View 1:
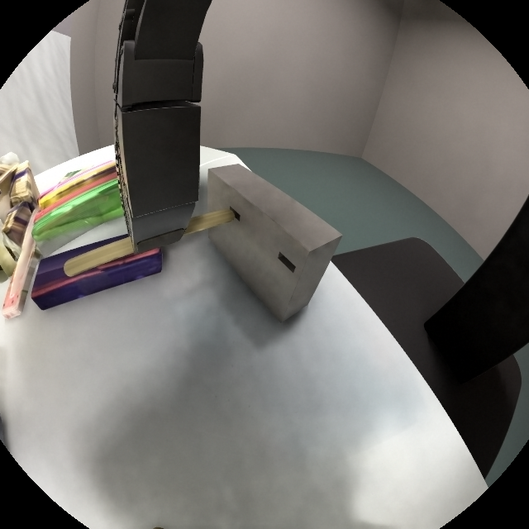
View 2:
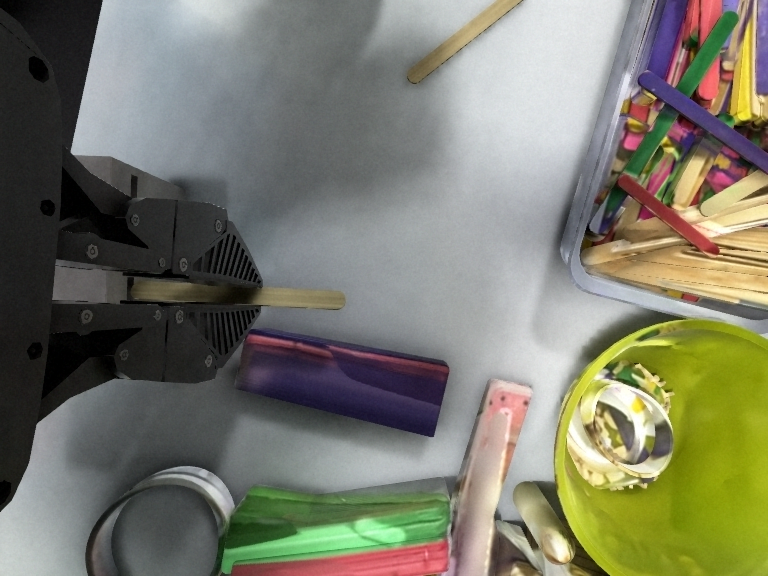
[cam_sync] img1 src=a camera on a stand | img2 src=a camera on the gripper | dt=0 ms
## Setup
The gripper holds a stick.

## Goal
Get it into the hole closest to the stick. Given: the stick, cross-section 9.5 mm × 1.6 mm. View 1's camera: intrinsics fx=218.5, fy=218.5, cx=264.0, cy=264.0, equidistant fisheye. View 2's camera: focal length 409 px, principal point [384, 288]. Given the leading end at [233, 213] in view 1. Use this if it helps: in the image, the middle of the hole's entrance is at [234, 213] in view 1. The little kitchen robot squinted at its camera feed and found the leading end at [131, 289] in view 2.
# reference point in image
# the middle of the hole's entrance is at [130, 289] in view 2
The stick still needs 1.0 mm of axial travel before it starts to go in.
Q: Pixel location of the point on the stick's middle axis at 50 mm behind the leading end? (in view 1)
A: [160, 234]
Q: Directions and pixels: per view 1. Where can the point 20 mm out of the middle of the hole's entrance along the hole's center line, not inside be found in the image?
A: [207, 221]
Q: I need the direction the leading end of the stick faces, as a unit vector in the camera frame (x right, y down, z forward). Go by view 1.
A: [0.78, -0.33, 0.54]
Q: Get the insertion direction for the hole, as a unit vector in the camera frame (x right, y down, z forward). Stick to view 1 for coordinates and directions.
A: [0.78, -0.36, 0.51]
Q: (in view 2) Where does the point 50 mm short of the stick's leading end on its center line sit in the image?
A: [227, 294]
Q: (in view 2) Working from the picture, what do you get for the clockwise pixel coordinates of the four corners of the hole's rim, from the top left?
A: [127, 277], [133, 277], [133, 302], [126, 302]
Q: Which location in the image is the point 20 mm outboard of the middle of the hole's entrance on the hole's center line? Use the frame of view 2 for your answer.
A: [168, 291]
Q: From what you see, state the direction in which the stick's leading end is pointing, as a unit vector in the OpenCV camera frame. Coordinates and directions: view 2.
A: [-1.00, -0.05, 0.07]
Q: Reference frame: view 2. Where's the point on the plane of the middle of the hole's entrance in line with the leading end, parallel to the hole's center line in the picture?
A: [130, 289]
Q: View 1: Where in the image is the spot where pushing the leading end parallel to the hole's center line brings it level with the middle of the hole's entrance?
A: [234, 213]
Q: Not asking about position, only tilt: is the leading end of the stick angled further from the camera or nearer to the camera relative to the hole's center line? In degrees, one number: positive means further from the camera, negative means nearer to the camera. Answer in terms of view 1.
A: 1
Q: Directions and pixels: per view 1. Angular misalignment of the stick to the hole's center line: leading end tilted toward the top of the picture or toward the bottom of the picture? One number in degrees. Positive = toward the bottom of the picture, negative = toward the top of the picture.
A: 2
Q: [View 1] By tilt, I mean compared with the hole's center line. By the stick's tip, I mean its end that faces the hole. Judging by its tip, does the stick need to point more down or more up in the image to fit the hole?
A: up
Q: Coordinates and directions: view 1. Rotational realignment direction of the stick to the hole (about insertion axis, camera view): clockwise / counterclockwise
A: counterclockwise
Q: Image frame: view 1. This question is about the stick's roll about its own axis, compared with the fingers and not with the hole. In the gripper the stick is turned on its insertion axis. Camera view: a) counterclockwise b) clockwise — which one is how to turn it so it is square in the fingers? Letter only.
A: a
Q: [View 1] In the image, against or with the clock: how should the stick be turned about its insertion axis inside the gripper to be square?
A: against the clock
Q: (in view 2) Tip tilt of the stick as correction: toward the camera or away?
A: As correction, the tip should be tilted 2° toward the camera.
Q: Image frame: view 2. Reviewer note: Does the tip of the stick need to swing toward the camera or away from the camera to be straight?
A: The tip needs to swing 2° toward the camera.
